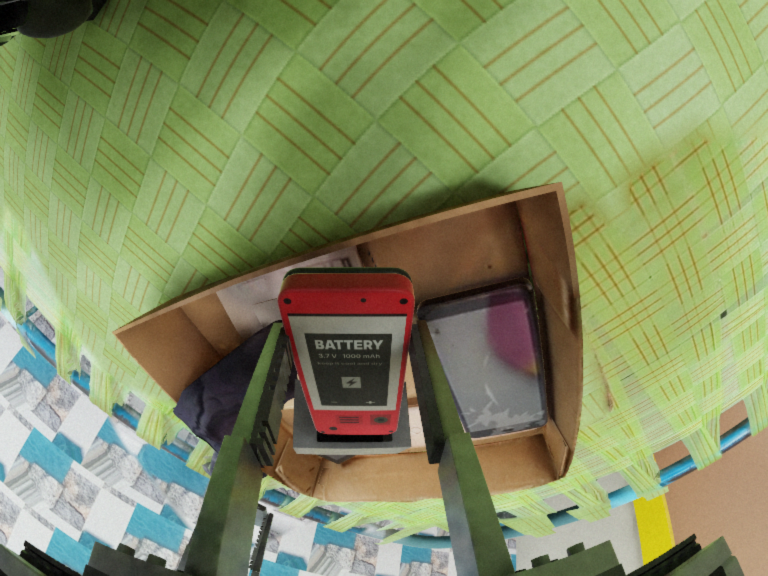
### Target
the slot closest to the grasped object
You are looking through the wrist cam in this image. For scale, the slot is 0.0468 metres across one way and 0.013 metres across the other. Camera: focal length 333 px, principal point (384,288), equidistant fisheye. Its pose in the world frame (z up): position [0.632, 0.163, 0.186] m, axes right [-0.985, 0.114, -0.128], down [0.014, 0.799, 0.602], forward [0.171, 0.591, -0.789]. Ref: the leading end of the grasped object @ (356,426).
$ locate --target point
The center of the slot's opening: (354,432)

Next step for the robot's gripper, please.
Swing the grasped object's back end 8.7° right and 14.0° down in the image, pivoting on its leading end. Roll it 3.1° counterclockwise, as seen from its back end. Move the grasped object 1.7 mm down in the image. Then guide it straight in.

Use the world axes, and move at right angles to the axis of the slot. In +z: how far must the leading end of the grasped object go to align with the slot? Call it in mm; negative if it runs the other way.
1.6

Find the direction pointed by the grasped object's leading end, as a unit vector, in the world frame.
[0.15, 0.99, -0.07]

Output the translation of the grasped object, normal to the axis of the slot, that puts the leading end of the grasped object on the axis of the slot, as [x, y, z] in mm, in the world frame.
[-0.2, 0.6, 1.6]

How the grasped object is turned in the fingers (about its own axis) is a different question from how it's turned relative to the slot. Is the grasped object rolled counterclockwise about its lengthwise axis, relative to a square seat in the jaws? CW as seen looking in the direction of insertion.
No

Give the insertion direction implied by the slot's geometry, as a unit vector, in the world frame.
[0.33, 0.90, -0.28]

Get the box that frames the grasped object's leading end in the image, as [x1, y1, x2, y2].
[321, 416, 391, 435]

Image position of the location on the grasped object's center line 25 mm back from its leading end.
(354,406)

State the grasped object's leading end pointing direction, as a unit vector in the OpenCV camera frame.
[-0.03, 0.75, 0.66]

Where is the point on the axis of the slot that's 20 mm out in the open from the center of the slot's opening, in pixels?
(358,426)

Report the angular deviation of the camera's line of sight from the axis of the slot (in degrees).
11.2

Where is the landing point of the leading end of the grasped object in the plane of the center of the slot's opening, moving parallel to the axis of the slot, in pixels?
(354,429)

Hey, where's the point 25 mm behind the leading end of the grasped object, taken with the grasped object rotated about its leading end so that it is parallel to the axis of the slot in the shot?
(362,417)

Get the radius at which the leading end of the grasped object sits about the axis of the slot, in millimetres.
1.7
